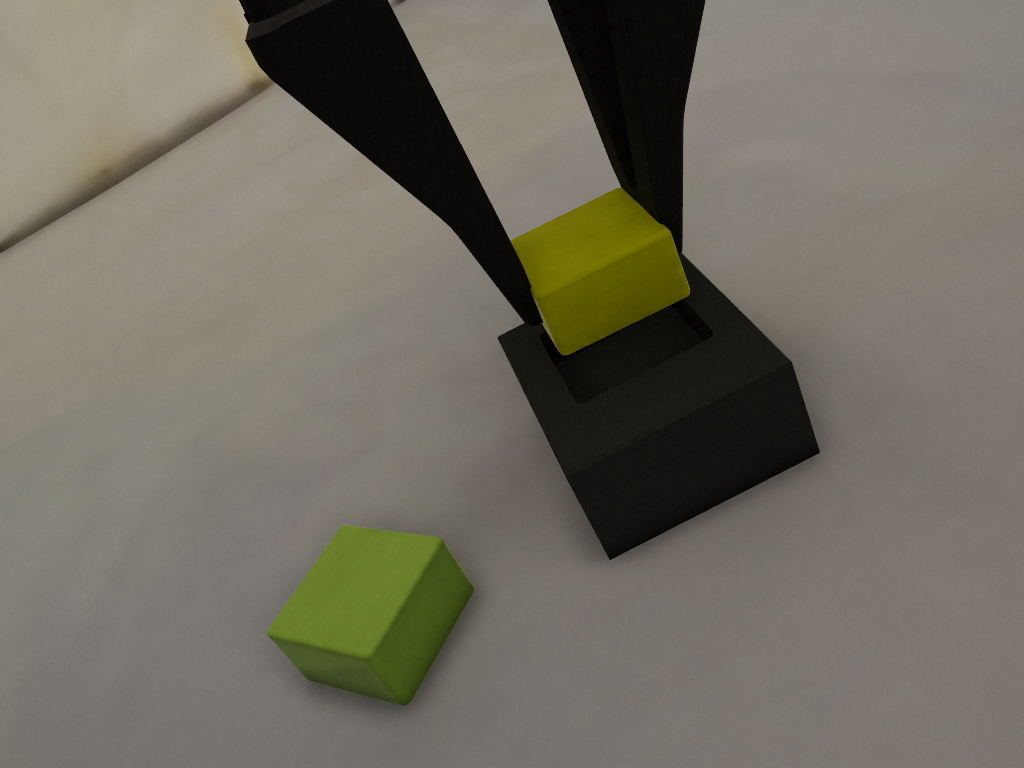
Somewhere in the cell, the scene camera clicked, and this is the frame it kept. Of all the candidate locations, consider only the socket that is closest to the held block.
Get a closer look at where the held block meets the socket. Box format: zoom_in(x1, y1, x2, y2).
zoom_in(490, 190, 810, 510)
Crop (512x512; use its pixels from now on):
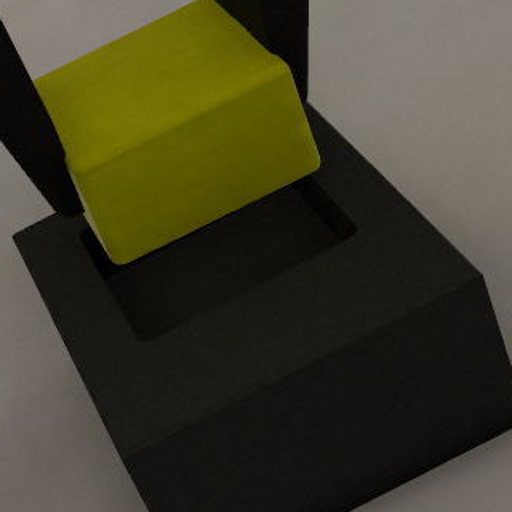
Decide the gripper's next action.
Move the held block 2 mm nearer to the camera. Then guide it straight in.
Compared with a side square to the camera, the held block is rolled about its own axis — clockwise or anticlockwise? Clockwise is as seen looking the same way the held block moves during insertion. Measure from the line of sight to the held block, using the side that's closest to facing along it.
Anticlockwise
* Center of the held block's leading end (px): (185, 173)
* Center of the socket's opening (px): (210, 232)
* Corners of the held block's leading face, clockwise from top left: (59, 177), (245, 86), (327, 169), (117, 272)
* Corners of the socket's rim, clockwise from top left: (76, 232), (270, 132), (361, 231), (141, 345)
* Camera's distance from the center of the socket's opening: 20.1 cm
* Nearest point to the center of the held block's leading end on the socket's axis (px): (188, 182)
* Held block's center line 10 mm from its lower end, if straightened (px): (157, 110)
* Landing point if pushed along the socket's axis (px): (206, 223)
